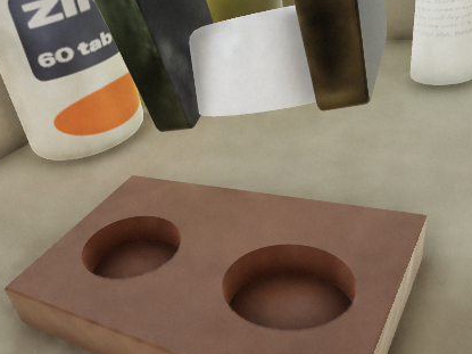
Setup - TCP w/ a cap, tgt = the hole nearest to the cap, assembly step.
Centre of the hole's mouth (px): (286, 282)
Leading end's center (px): (268, 101)
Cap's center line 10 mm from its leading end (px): (262, 41)
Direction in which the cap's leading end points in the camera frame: [0.18, 0.92, 0.34]
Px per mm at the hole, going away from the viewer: 3.4
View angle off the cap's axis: 83 deg
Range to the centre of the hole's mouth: 10.2 cm
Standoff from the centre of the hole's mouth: 35.5 mm
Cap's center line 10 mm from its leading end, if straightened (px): (262, 43)
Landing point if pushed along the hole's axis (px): (283, 257)

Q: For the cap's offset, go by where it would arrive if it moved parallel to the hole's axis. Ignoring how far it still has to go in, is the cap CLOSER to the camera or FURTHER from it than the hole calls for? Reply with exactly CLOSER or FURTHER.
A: FURTHER

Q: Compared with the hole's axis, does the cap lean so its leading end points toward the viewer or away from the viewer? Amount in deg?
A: Toward, 16 deg

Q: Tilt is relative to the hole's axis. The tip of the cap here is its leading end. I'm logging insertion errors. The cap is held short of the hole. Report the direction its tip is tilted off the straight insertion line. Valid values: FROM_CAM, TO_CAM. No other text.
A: TO_CAM
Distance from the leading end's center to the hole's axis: 8.1 mm
